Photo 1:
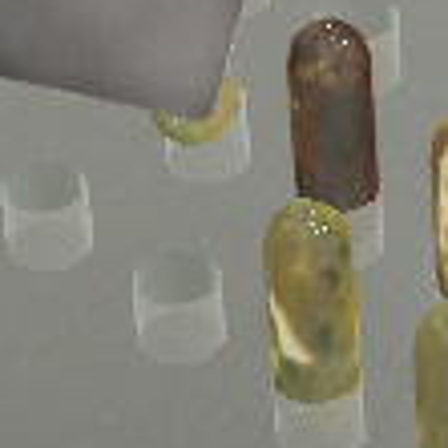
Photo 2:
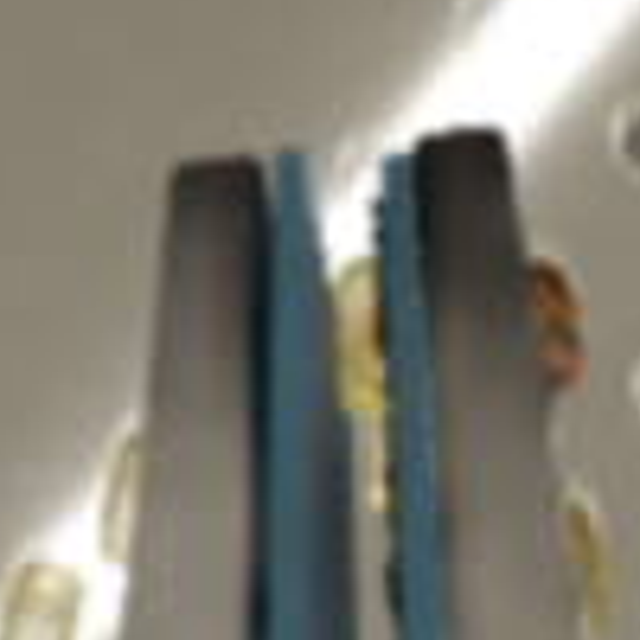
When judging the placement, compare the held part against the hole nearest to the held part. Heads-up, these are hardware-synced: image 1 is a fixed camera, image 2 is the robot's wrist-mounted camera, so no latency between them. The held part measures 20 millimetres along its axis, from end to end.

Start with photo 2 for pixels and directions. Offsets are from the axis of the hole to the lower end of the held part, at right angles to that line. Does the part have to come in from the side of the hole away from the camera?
Yes
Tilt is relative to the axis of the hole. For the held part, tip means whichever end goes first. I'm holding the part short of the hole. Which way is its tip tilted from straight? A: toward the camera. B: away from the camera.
B
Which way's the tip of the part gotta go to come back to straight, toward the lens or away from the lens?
Toward
